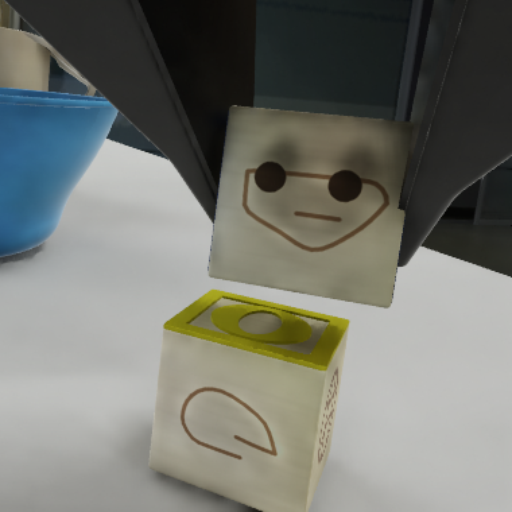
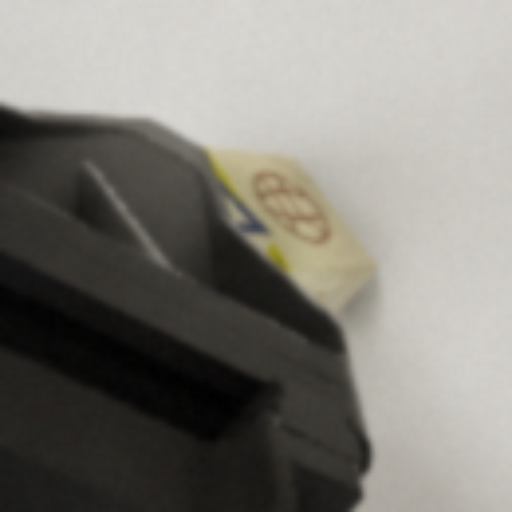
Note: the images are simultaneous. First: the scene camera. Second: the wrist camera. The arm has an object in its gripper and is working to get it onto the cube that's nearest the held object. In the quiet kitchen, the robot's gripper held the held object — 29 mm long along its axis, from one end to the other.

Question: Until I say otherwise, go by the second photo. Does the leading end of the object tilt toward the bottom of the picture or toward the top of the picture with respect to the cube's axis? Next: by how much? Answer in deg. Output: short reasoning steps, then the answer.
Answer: Leading end at [182, 250]
10 mm back along its center line: [140, 248]
If it were straight, that would be at [142, 250]
The difference has a component of 2.8 px toward the top of the picture
At about 6.33 px/mm, that's 2.8 / 6.33 = 0.4 mm
Its back end leans asin(0.4 / 10) = 2° that way, so its leading end points toward the bottom of the picture
Final answer: down, 2°
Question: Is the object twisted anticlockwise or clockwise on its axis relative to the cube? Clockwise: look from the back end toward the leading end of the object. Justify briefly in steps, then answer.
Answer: Across its leading end, its midline runs from [140, 318] to [225, 181]
Matched to the cube, that would run from [133, 307] to [233, 191]
So it's rolled about 10° anticlockwise
Final answer: anticlockwise
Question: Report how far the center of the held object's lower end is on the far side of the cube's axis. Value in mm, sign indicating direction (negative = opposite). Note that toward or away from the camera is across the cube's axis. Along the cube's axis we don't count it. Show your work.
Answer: The second photo: leading end at [182, 250], cube at [194, 261]
The first photo: leading end at [296, 277], cube at [260, 321]
Let g be the gap along the axis, d the offset away from the second photo's camera, and s the offset downward in the second photo
s ≈ -1.7 mm
In the second photo it looks 2.0 mm out along the axis: 0.64 g + 0.77 d = 2.0
In the first photo it looks 9.1 mm out along the axis: 0.95 g + 0.25 d - 0.19 s = 9.1
Solving: g = 11.0 mm, d = -6.5 mm
Final answer: -6.5
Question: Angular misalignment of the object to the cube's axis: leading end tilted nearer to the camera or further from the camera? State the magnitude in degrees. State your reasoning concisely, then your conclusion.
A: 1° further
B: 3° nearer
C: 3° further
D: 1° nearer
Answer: Leading end at [182, 250]
10 mm back along its center line: [140, 248]
If it were straight, that would be at [142, 250]
The difference has a component of 2.2 px further from the camera
At about 4.62 px/mm, that's 2.2 / 4.62 = 0.5 mm
Its back end leans asin(0.5 / 10) = 3° that way, so its leading end points nearer to the camera
Final answer: B
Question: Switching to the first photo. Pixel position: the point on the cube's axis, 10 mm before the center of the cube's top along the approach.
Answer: [267, 271]
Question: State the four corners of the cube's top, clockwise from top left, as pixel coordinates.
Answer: [161, 323], [211, 288], [351, 319], [327, 367]
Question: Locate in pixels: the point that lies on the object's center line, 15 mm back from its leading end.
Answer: [308, 196]
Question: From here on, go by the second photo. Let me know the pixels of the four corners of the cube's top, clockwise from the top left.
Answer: [200, 143], [290, 269], [187, 382], [109, 253]
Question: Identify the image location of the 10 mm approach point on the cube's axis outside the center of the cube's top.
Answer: [156, 261]
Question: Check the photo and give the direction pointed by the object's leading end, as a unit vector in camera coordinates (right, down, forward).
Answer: [0.65, 0.19, 0.74]
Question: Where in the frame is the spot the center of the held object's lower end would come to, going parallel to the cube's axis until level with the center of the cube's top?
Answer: [222, 250]
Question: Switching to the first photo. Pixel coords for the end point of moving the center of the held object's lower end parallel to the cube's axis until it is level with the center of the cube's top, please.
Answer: [289, 333]
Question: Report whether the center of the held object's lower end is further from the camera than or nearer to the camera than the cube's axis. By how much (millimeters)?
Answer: nearer, 4.0 mm
